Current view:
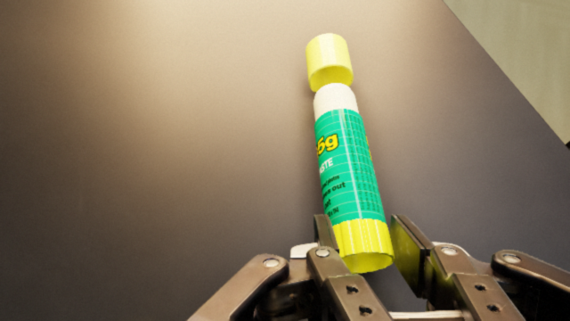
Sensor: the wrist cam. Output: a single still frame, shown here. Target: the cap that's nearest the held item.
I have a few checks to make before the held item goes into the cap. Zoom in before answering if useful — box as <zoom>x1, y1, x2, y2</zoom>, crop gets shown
<zoom>200, 20, 440, 260</zoom>
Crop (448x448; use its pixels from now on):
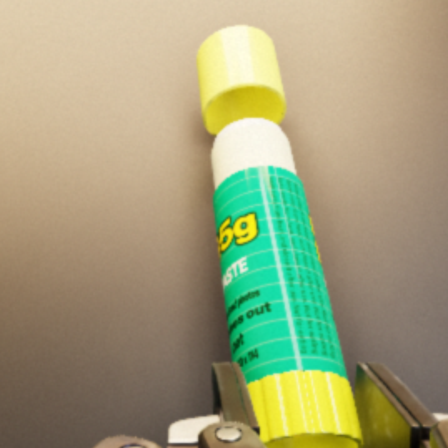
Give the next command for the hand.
Tilt the held item's back end 5° away from the camera, pivoting on its leading end. Shift the held item 1 mm away from the camera. Then guide it straight in.
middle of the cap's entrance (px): (244, 114)
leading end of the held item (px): (248, 143)
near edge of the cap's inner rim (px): (240, 87)
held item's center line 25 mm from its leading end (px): (258, 197)
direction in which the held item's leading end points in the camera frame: [-0.04, -0.82, 0.57]
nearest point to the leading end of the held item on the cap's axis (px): (249, 144)
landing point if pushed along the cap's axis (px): (243, 113)
